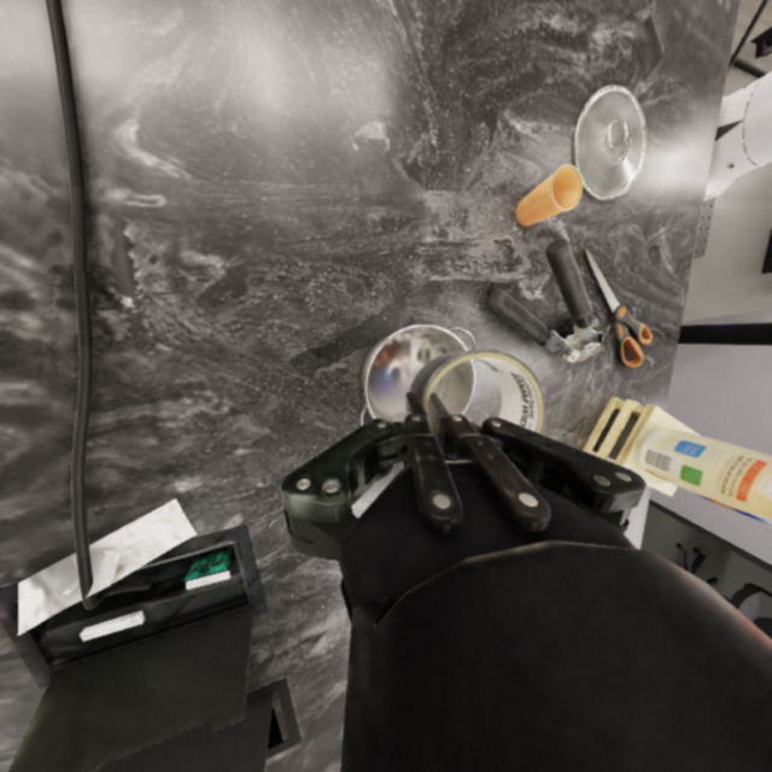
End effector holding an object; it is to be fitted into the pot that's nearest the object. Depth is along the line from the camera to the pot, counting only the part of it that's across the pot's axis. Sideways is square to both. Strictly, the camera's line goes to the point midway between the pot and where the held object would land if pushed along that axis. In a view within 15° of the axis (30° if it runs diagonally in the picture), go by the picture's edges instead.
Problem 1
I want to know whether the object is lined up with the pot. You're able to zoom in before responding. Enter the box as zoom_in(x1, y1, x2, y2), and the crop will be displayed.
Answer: zoom_in(270, 250, 530, 510)
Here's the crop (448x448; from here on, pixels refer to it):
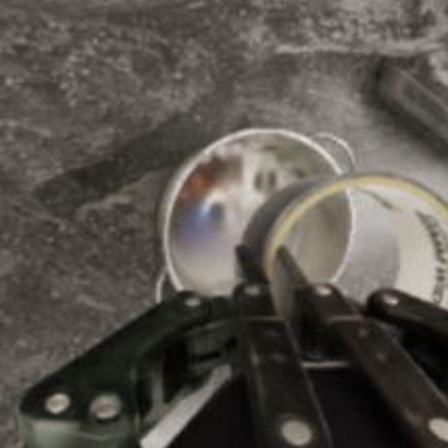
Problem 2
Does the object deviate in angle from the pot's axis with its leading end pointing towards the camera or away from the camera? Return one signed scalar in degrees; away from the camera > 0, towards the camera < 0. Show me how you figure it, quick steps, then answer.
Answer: Leading end at x=324, y=263
30 mm back along its center line: x=348, y=275
If it were straight, that would be at x=362, y=281
The difference has a component of 14.0 px towards the camera
At about 1.91 px/mm, that's 14.0 / 1.91 = 7.3 mm
Its back end leans asin(7.3 / 30) = 14° that way, so its leading end points away from the camera
Answer: 14
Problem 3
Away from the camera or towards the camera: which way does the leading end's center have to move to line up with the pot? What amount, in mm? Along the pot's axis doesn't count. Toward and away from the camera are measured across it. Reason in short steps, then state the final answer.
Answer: Leading end at x=324, y=263, pot at x=264, y=234
Gap along the axis ≈ 45.5 mm
Pushed straight in, it lands at x=283, y=243
Its miss has a component of 20.9 px away from the camera
Scale that way ≈ 1.49 px/mm
Offset = 20.9 / 1.49 = 14.0 mm
Answer: Towards, 14.0 mm
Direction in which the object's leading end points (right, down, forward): [-0.04, -0.11, 0.99]
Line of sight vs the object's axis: 21°
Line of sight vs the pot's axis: 27°
